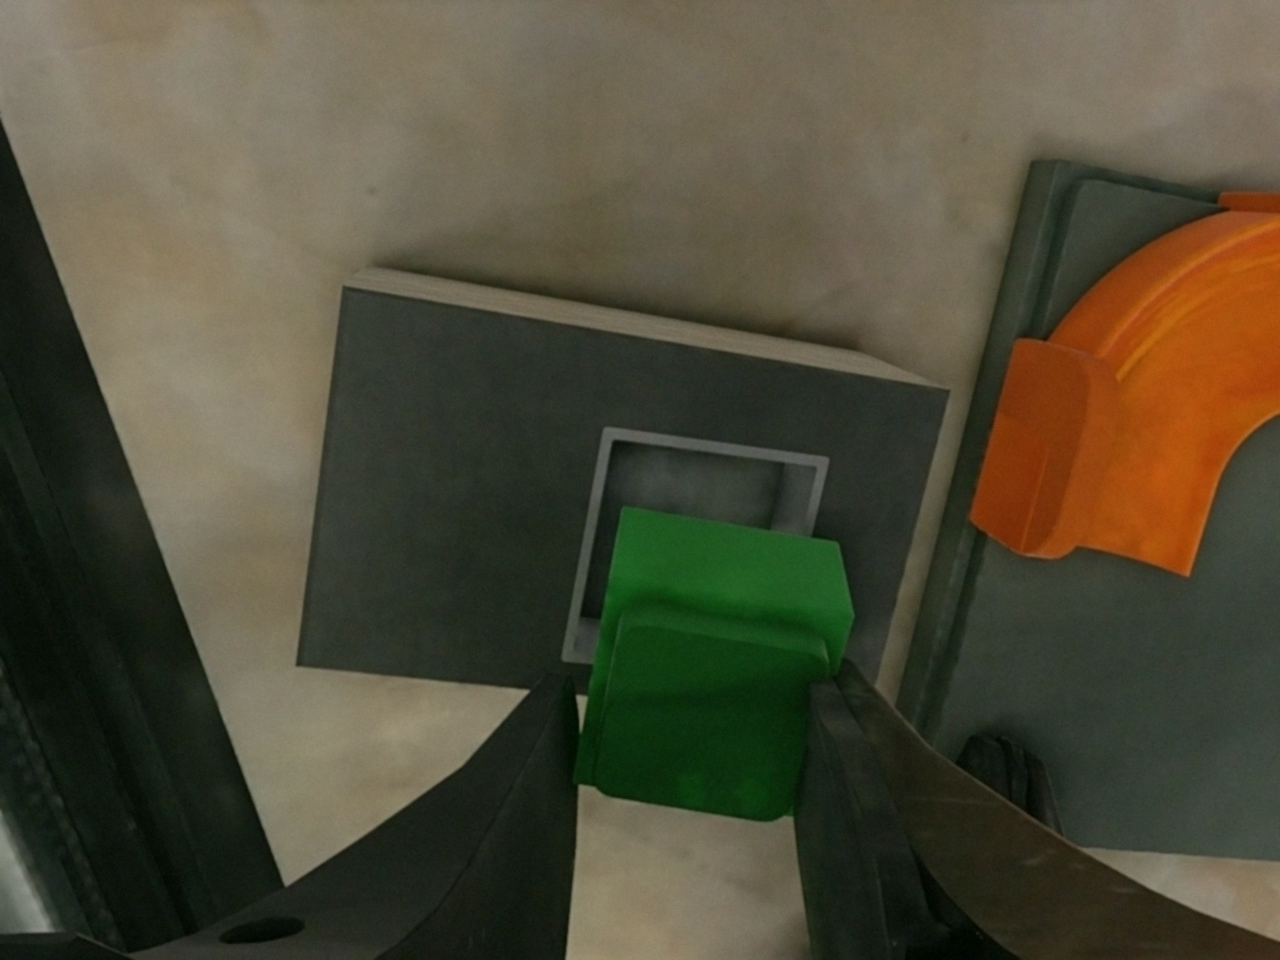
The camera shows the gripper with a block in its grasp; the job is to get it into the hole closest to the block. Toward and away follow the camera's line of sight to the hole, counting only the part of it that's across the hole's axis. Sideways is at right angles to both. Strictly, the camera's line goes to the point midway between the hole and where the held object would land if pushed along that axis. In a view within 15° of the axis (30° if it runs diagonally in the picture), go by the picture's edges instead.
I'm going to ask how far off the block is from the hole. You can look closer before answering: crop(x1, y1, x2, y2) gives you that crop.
crop(490, 300, 1020, 830)
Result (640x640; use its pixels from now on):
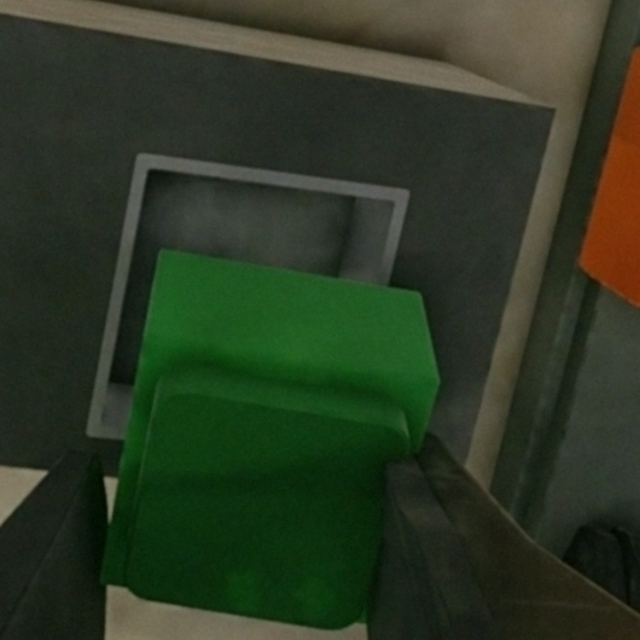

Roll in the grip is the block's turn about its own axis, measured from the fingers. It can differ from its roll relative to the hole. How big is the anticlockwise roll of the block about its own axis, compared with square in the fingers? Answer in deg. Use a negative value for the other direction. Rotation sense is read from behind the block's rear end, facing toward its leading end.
-13.0

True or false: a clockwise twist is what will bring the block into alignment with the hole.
True

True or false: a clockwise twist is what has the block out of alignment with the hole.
False

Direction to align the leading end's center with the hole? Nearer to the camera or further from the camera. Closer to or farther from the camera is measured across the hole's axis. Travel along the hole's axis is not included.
nearer

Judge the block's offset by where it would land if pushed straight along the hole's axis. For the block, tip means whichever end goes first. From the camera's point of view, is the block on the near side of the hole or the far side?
The far side.

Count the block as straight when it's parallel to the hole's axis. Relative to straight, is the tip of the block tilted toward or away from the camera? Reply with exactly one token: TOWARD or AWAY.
TOWARD

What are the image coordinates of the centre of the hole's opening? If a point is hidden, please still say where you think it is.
[247, 313]

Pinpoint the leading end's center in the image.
[263, 386]

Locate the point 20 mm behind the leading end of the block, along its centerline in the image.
[265, 490]

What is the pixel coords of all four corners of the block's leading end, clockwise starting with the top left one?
[160, 243], [420, 288], [356, 516], [117, 476]

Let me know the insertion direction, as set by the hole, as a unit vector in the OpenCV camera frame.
[-0.16, -0.25, 0.95]

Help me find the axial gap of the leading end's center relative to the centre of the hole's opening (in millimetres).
8.2 mm

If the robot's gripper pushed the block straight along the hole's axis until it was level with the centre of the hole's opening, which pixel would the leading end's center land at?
[248, 361]

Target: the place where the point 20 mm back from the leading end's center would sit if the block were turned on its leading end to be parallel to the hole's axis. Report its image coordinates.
[305, 460]
